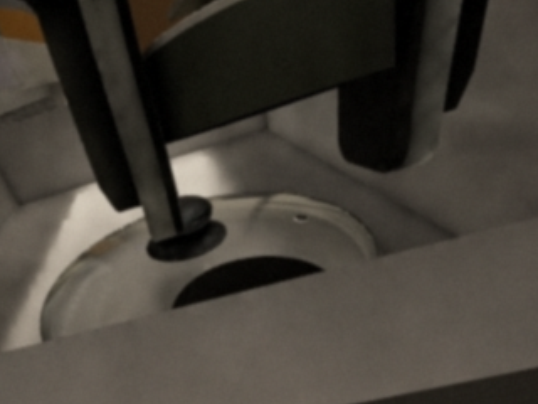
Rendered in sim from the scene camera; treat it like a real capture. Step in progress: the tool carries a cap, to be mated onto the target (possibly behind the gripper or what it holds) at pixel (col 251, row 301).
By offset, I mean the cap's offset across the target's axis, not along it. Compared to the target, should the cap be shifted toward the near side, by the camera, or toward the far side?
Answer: Toward the near side, 8.0 mm.
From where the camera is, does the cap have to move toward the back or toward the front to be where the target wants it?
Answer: front
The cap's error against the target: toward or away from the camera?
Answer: Away
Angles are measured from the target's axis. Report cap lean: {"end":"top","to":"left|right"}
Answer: {"end":"top","to":"left"}
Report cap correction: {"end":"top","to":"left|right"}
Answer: {"end":"top","to":"right"}
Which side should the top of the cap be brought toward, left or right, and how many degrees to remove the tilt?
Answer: Right, 3.3°
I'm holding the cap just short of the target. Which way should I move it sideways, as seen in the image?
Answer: Left.
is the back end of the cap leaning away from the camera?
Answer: yes
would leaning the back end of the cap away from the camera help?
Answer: no
